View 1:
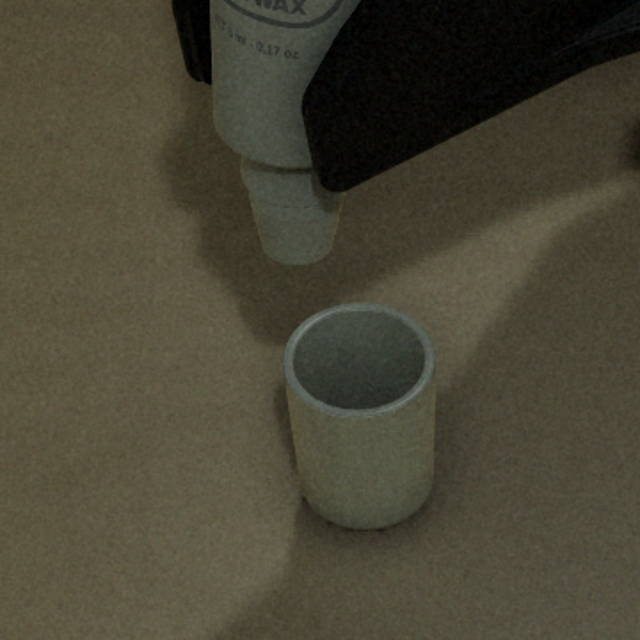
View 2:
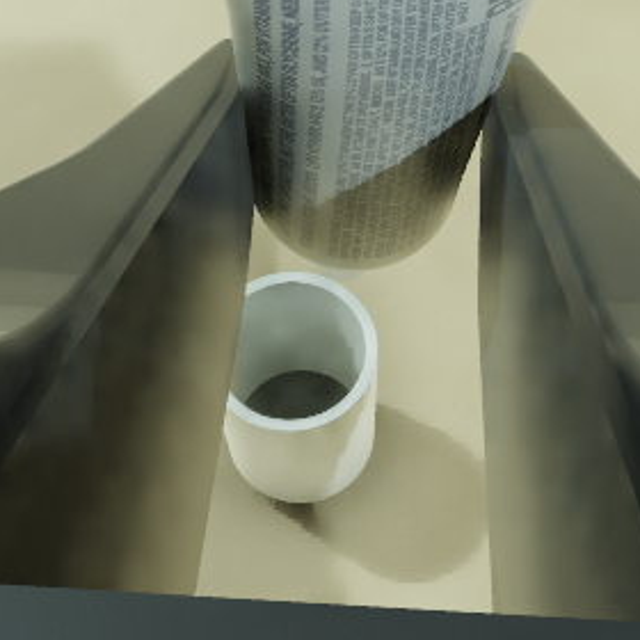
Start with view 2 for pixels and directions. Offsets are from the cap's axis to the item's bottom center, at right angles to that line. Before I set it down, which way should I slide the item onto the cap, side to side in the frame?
Left
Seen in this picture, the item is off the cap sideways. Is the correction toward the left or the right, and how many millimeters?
Toward the left, 5 mm
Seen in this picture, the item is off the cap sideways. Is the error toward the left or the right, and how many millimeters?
Toward the right, 5 mm
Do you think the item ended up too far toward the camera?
No
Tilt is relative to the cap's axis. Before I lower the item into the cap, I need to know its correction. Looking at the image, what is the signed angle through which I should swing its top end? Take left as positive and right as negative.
4°
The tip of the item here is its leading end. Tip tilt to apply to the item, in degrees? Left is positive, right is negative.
-4°
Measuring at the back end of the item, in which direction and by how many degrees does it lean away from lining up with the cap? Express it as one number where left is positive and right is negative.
-4°
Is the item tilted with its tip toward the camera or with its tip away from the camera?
It's tilted 8° with its tip away from the camera.
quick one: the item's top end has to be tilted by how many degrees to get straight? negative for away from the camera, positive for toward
-8°
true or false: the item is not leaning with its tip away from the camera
false
